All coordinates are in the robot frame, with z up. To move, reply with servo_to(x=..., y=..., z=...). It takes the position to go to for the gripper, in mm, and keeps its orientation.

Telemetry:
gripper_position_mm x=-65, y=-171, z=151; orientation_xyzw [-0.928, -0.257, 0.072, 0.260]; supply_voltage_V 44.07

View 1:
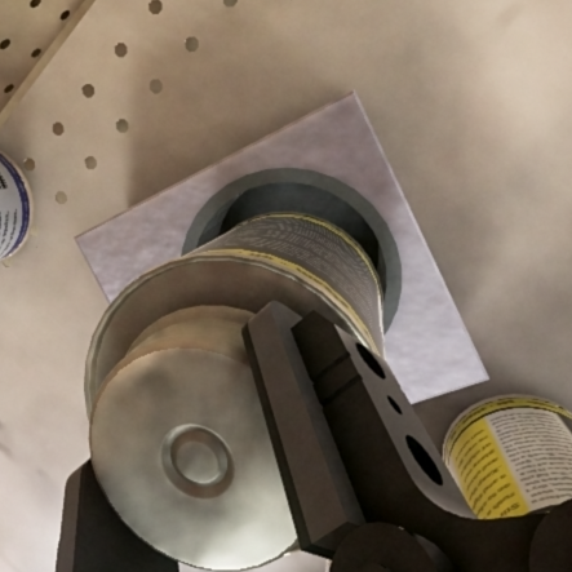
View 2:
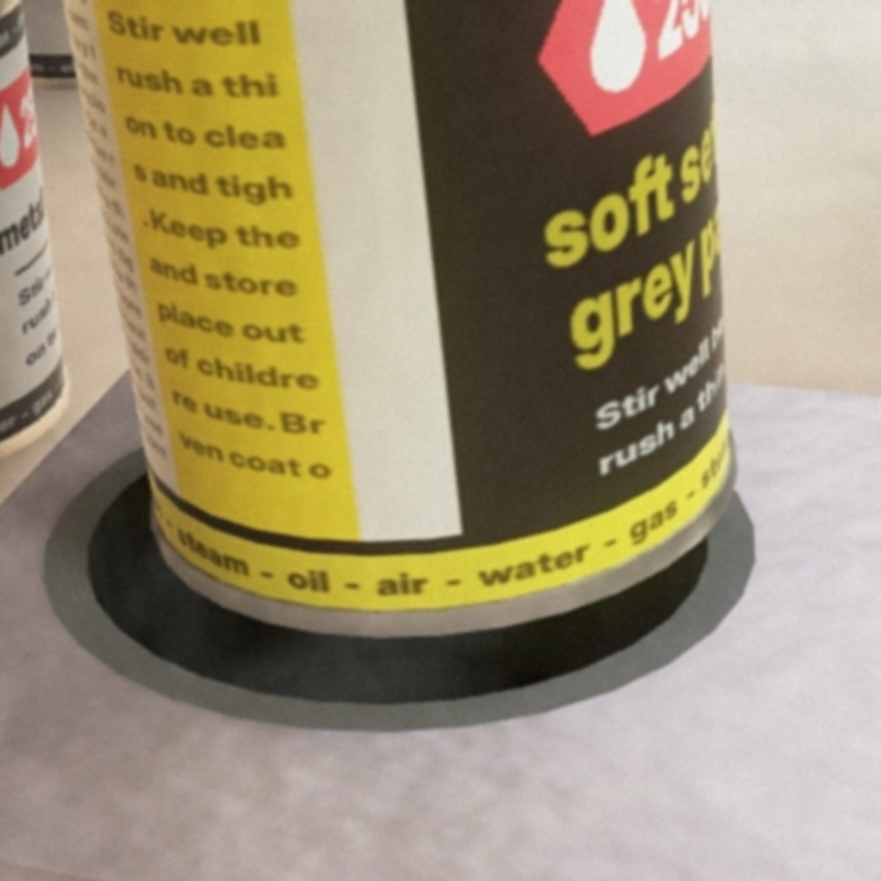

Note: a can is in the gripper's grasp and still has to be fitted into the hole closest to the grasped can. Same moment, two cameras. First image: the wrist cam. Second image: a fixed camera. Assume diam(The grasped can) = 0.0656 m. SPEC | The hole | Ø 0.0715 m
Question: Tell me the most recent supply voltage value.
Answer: 44.07 V
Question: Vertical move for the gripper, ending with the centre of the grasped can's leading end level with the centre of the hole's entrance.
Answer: servo_to(x=-65, y=-171, z=143)
